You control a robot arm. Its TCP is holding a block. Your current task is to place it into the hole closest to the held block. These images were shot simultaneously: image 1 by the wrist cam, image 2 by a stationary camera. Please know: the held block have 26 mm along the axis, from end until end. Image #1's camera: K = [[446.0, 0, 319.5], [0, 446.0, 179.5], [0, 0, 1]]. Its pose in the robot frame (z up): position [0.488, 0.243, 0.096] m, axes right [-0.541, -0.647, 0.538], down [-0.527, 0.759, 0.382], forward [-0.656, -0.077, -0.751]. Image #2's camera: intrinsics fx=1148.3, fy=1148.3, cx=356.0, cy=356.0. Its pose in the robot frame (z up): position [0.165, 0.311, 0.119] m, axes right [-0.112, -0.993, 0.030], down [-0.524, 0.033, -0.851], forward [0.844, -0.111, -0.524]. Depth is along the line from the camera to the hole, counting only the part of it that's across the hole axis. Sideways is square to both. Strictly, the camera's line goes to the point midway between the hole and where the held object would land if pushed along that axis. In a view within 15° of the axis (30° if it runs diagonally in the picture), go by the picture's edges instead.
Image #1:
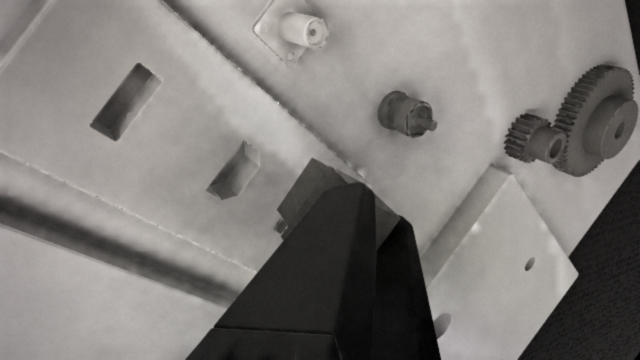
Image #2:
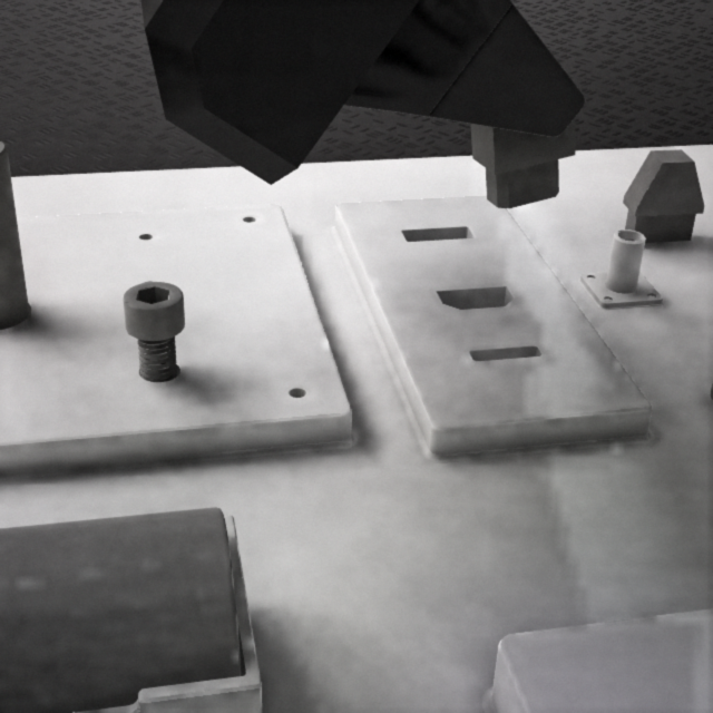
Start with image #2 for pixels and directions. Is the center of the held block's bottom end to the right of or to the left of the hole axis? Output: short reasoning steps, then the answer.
Leading end at [524, 197], hole at [476, 297]
Gap along the axis ≈ 27.9 mm
Pushed straight in, it lands at [513, 299]
Its miss has a component of 36.0 px to the right
Scale that way ≈ 3.98 px/mm
Offset = 36.0 / 3.98 = 9.0 mm
Answer: Right
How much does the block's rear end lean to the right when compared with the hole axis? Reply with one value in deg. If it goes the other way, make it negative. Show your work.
Leading end at [524, 197]
10 mm back along its center line: [523, 157]
If it were straight, that would be at [529, 157]
The difference has a component of 5.8 px to the left
At about 4.28 px/mm, that's 5.8 / 4.28 = 1.4 mm
Its rear end leans asin(1.4 / 10) = 8° that way, so its leading end points to the right
Answer: -8
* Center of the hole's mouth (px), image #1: [236, 173]
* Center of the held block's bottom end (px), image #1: [305, 189]
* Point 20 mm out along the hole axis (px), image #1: [266, 200]
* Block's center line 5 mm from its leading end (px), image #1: [313, 198]
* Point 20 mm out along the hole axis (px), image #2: [483, 225]
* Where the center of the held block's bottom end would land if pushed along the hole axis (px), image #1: [258, 153]
